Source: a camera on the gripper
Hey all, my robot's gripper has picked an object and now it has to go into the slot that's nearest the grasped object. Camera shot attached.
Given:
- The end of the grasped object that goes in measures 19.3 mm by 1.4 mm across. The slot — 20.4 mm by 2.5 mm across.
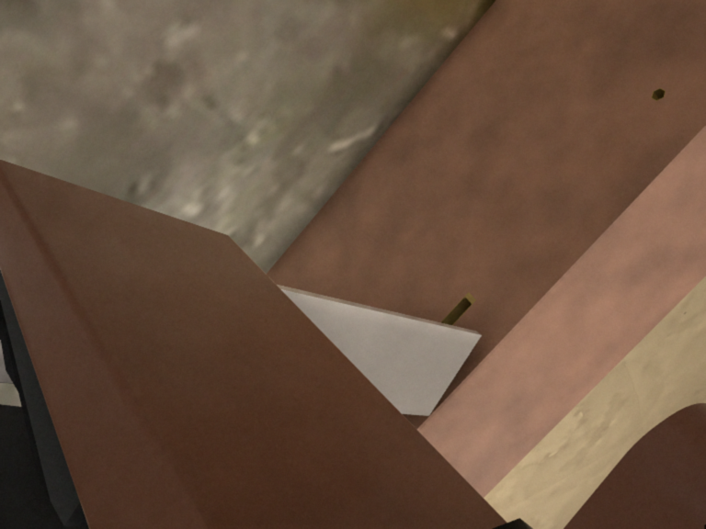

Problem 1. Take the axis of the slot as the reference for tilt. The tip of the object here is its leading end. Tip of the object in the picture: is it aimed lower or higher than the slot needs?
higher
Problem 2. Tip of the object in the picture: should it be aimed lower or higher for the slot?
lower
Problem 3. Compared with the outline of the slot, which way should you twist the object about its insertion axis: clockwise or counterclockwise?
Twist it clockwise.
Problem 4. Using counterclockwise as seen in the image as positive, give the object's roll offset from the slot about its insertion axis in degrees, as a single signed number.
6
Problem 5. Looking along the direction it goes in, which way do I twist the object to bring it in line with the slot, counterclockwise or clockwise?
Twist it 6° clockwise.
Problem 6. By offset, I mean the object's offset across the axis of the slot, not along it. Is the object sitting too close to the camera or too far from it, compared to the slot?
Too close
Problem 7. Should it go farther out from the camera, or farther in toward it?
Farther out from the camera, 13 mm.
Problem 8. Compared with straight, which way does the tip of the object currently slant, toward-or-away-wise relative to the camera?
Away from the camera
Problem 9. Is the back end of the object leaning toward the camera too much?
Yes
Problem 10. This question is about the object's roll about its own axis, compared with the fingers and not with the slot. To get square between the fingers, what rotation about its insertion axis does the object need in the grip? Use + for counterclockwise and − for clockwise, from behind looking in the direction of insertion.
-3°
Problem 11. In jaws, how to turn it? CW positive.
+3°
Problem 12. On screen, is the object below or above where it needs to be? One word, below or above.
below
